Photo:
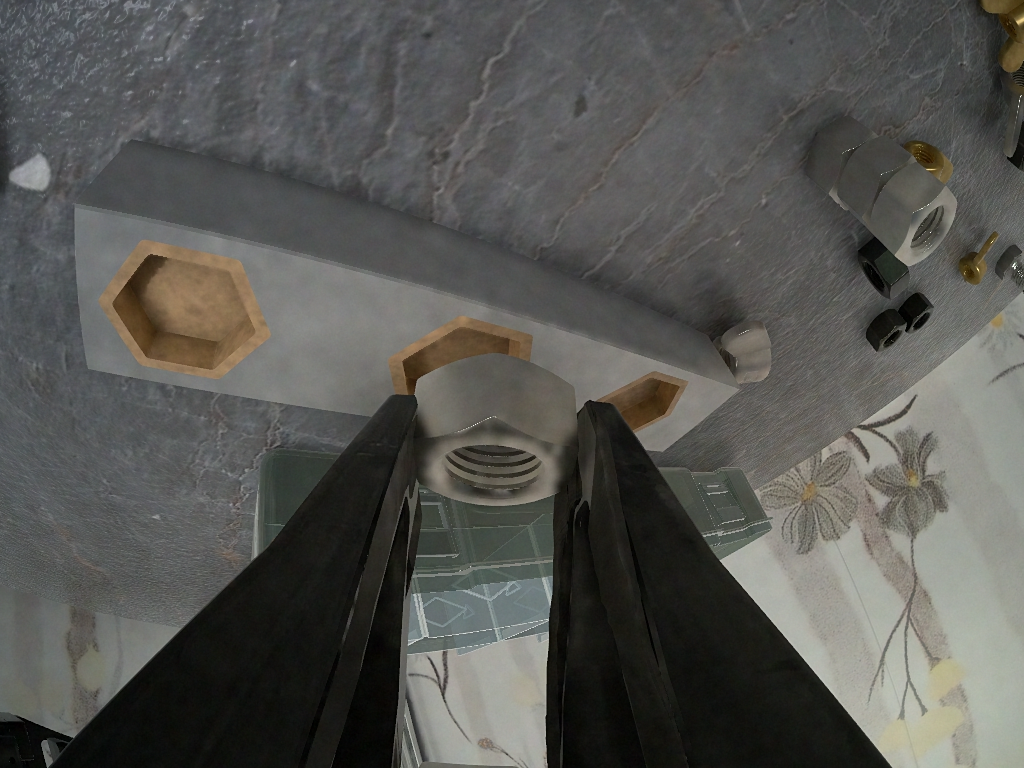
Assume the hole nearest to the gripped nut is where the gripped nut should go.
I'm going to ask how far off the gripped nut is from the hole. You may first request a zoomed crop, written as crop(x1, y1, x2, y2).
crop(360, 0, 900, 540)
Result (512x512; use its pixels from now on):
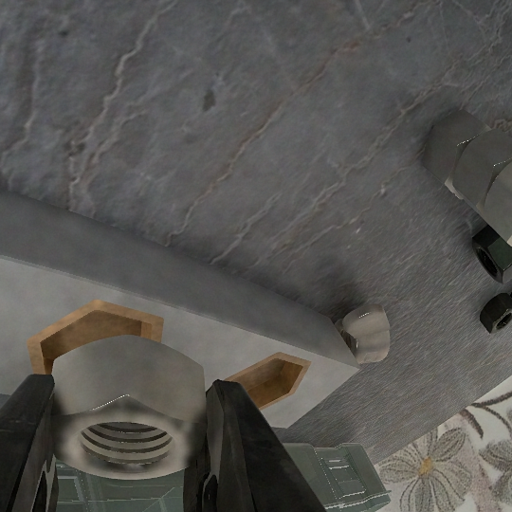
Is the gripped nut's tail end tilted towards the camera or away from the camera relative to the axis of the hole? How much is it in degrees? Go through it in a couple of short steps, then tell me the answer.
If it were straight, the gripped nut would be seen about 56° from end-on
It's seen about 54° from end-on
Its tail end leans 56 - 54 = 2° towards the camera, so its leading end points away from the camera
Answer: towards, 2°
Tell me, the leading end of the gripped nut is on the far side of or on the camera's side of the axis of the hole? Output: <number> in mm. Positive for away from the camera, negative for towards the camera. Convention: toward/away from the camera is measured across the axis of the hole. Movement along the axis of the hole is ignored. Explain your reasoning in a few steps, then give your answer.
Leading end at (128, 381), hole at (97, 354)
Gap along the axis ≈ 21.3 mm
Pushed straight in, it lands at (103, 296)
Its miss has a component of 54.5 px towards the camera
Scale that way ≈ 3.12 px/mm
Offset = 54.5 / 3.12 = 17.5 mm
Answer: -17.5
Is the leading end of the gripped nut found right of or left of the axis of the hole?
right
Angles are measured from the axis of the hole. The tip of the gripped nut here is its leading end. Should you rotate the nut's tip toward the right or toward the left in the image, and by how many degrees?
Toward the left, 16°
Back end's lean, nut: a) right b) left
b
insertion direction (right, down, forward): [-0.25, -0.77, 0.58]
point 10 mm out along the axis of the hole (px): (105, 389)
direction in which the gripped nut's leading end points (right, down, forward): [0.02, -0.79, 0.62]
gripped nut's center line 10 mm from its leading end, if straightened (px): (143, 432)
